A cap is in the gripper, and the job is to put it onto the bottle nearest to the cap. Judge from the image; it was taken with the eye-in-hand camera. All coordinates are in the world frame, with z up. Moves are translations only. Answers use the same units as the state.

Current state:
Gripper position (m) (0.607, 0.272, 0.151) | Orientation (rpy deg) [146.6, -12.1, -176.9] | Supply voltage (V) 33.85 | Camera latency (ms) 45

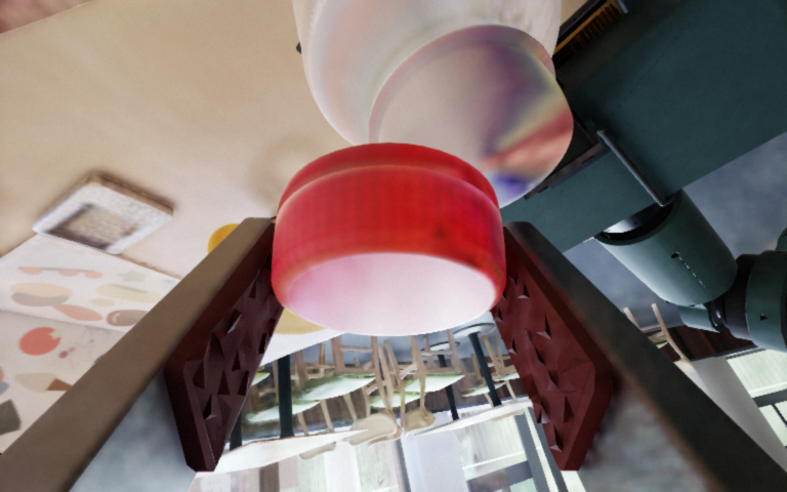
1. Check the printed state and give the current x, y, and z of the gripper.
(0.607, 0.272, 0.151)
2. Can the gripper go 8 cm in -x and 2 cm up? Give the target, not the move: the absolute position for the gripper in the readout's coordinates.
(0.527, 0.272, 0.171)
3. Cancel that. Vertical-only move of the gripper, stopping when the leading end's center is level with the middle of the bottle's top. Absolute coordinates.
(0.607, 0.272, 0.146)
